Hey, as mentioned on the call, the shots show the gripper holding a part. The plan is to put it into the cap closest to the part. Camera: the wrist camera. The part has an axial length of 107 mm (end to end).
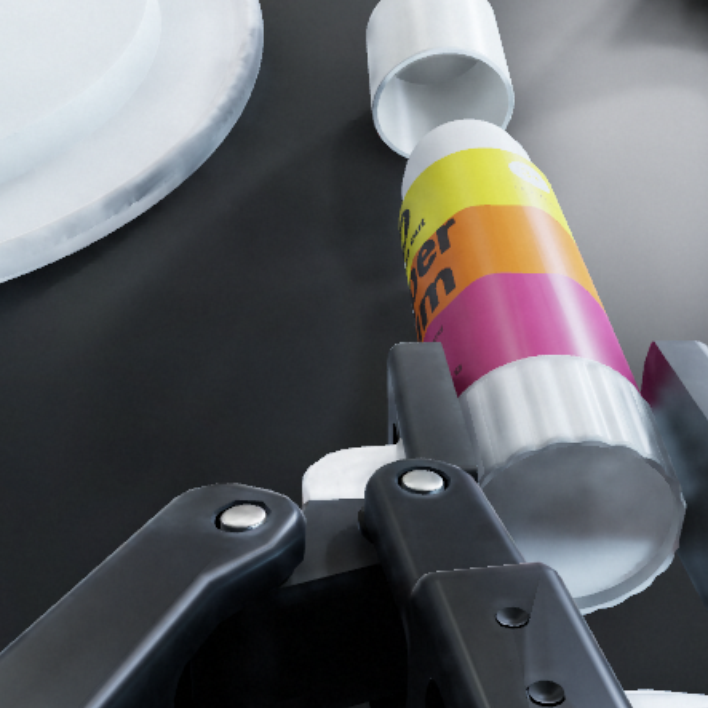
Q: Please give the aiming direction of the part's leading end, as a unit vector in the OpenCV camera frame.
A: [-0.01, -0.51, 0.86]
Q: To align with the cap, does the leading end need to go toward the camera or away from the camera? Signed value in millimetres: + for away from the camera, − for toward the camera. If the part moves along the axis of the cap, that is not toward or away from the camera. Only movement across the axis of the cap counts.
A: 0.1
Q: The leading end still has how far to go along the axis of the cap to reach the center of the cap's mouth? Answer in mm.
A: 22.8 mm
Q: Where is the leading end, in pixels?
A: (464, 174)
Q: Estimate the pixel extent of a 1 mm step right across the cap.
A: 4.7
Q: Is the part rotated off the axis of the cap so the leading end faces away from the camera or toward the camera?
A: Away
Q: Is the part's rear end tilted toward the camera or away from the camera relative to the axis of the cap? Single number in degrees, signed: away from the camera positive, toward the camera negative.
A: -14
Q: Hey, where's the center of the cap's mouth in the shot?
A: (443, 108)
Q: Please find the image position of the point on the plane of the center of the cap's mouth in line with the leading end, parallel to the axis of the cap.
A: (452, 106)
